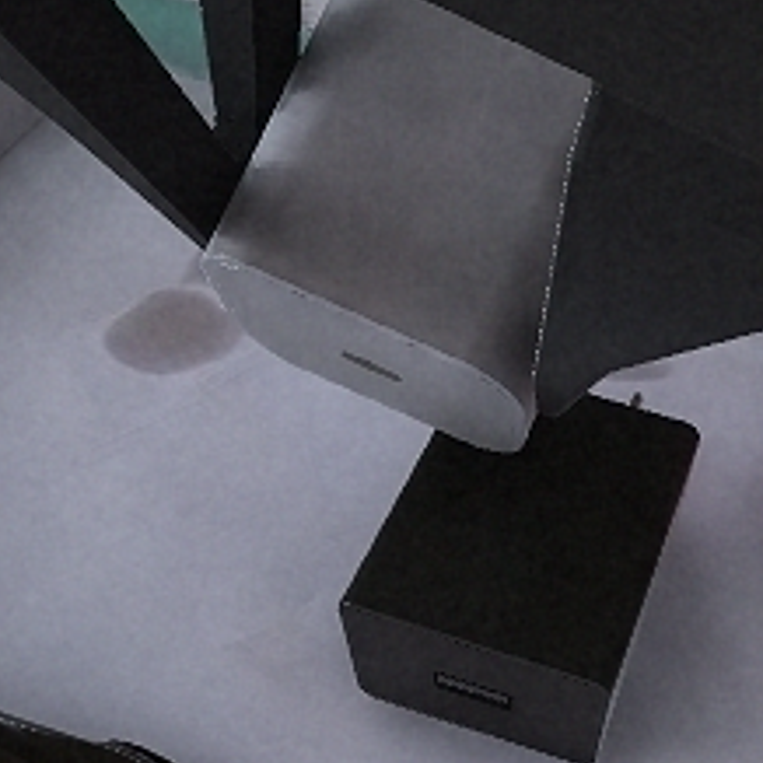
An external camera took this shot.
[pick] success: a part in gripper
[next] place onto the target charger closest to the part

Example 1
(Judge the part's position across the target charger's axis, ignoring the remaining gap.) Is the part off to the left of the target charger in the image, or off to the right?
It's off to the left.

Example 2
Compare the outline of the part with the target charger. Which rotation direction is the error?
Clockwise

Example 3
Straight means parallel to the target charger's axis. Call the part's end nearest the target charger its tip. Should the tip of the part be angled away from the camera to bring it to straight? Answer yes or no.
no

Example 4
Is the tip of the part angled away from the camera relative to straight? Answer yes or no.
yes

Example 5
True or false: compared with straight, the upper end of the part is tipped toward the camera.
True

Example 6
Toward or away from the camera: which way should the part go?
Toward the camera

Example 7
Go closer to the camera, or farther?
Closer.
